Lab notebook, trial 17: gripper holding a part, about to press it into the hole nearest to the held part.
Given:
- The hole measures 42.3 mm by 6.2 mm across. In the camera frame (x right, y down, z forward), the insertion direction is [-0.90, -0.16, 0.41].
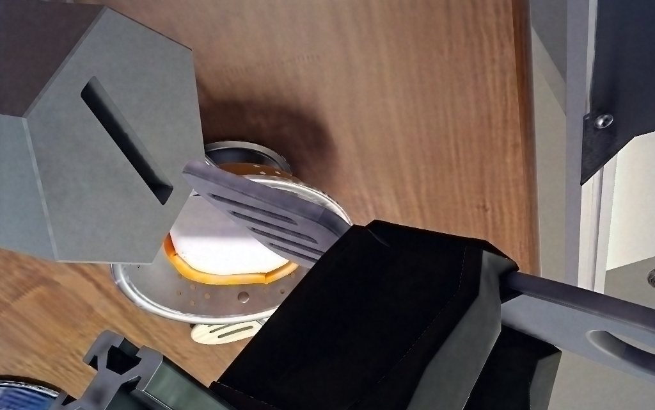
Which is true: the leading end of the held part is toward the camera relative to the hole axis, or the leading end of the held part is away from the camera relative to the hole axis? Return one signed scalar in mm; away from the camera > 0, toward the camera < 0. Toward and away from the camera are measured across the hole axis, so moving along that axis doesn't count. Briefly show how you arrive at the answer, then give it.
Leading end at (226, 209), hole at (131, 146)
Gap along the axis ≈ 33.7 mm
Pushed straight in, it lands at (104, 185)
Its miss has a component of 20.6 px toward the camera
Scale that way ≈ 2.87 px/mm
Offset = 20.6 / 2.87 = 7.2 mm
=> -7.2

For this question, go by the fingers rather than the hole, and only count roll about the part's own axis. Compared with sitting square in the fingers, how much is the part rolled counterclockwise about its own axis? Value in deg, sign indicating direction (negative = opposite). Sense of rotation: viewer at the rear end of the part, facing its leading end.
6

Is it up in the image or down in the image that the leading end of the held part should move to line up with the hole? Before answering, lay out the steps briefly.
Leading end at (226, 209), hole at (131, 146)
Gap along the axis ≈ 33.7 mm
Pushed straight in, it lands at (104, 185)
Its miss has a component of 43.9 px down in the image
Scale that way ≈ 4.24 px/mm
Offset = 43.9 / 4.24 = 10.4 mm
=> up

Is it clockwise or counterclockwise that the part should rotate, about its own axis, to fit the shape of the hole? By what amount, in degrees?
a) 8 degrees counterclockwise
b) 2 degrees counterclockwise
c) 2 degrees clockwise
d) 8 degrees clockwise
d

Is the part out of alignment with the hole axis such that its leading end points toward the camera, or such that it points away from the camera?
away

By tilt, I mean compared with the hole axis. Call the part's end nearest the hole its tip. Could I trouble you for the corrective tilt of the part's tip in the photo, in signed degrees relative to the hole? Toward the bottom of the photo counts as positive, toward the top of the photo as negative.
+4°

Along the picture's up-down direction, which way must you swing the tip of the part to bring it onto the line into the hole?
Downward

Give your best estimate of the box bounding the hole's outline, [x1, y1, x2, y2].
[79, 73, 174, 206]

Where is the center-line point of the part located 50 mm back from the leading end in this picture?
(416, 271)

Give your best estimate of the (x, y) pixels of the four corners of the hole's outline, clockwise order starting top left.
(93, 73), (174, 188), (163, 206), (79, 94)

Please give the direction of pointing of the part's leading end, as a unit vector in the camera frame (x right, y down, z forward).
[-0.72, -0.20, 0.66]

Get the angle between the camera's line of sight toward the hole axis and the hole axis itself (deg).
50 degrees

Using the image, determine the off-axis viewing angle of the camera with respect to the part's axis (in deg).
41 degrees
